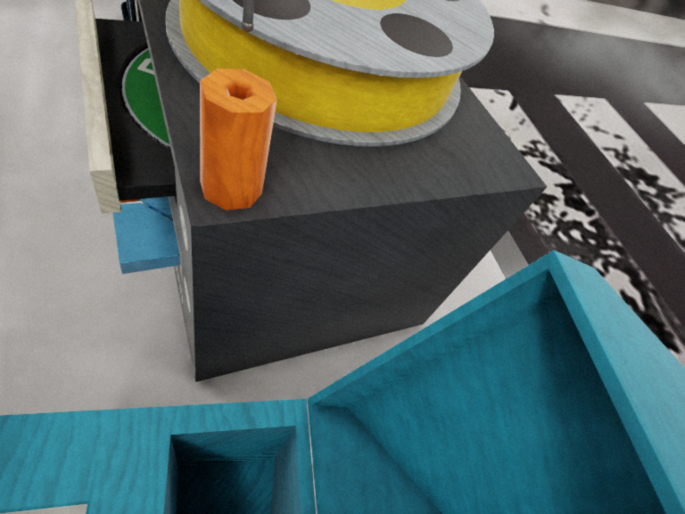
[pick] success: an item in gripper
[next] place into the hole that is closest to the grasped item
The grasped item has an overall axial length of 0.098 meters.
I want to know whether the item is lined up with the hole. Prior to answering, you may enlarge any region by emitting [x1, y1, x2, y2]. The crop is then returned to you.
[150, 0, 290, 140]
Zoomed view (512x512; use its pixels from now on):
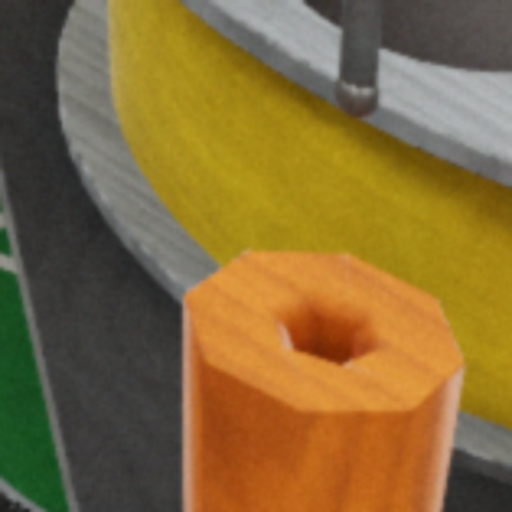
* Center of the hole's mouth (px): (327, 327)
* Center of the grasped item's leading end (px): (355, 116)
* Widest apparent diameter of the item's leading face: 45 px
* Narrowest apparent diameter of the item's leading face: 16 px
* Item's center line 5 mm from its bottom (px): (359, 49)
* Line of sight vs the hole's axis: 56°
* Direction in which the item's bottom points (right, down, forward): [-0.22, 0.68, 0.70]
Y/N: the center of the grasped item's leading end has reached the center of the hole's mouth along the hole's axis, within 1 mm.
No
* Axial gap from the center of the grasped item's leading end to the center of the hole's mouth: 14.5 mm
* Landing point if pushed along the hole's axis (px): (341, 277)
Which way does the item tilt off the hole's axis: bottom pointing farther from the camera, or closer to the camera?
Closer
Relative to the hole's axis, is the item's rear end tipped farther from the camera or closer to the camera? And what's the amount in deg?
Farther, 8°
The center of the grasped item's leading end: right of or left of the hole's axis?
Right
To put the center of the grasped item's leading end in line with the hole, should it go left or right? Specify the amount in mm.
Left, 0.9 mm
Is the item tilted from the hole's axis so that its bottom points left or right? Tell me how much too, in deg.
Right, 1°
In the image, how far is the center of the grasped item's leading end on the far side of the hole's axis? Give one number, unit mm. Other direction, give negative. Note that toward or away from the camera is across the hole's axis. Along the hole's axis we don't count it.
7.7
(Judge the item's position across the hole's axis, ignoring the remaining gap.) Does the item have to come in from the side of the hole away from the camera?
Yes
